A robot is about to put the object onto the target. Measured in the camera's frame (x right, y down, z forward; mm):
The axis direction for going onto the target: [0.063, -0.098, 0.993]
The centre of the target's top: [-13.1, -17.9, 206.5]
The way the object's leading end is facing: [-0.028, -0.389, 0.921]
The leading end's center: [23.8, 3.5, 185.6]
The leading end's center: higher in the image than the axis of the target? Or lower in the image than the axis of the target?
lower
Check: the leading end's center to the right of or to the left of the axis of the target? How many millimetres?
right, 38 mm
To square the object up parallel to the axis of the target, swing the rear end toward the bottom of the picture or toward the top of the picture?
up
